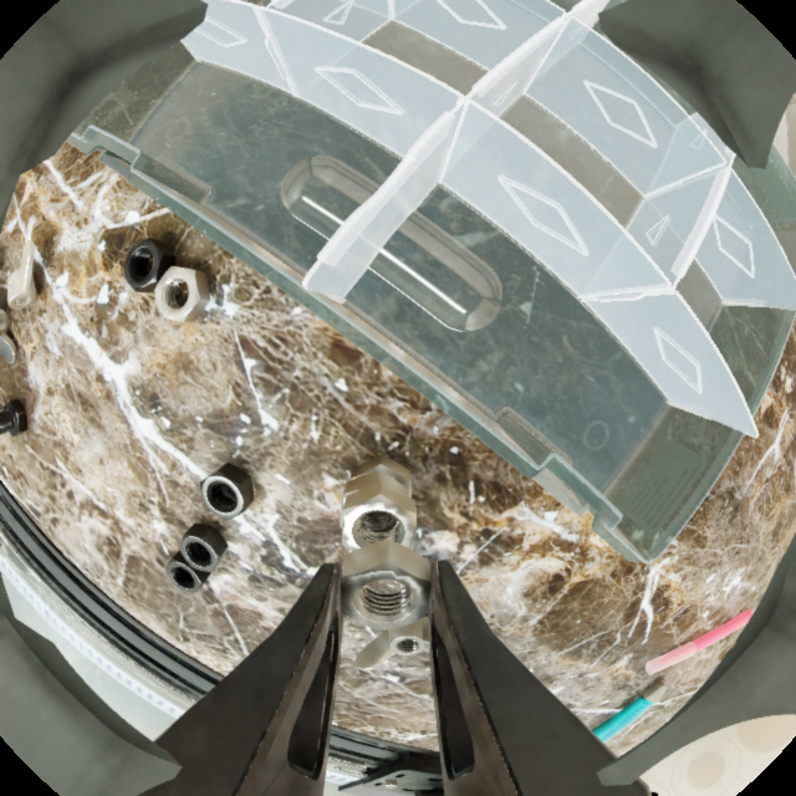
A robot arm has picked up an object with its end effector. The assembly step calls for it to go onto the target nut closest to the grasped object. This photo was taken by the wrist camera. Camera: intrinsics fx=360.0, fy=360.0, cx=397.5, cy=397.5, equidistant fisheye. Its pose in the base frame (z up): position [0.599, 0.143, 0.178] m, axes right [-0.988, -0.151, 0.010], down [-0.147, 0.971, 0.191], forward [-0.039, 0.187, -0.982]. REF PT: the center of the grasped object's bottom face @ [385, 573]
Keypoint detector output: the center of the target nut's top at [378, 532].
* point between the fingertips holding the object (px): [385, 581]
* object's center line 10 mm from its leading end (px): [384, 596]
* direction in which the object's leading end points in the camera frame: [-0.02, -0.20, 0.98]
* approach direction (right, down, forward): [-0.01, -0.19, 0.98]
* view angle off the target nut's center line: 33°
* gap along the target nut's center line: 14 mm
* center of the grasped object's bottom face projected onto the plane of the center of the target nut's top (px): [386, 547]
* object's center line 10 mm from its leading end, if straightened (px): [384, 595]
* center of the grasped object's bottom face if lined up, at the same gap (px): [376, 557]

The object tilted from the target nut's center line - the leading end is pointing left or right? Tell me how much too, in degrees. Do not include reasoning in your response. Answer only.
0°

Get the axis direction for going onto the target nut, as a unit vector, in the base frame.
[0.00, 0.00, -1.00]

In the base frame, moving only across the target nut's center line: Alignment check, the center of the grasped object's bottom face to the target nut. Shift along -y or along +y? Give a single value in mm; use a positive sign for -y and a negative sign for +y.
6

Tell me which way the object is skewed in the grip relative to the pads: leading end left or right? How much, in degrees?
left, 1°

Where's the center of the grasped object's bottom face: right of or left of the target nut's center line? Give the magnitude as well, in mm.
right, 3 mm

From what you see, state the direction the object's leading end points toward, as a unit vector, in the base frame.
[0.01, -0.01, -1.00]

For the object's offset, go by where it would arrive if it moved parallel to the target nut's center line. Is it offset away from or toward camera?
Away

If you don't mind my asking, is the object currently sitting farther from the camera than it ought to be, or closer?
farther
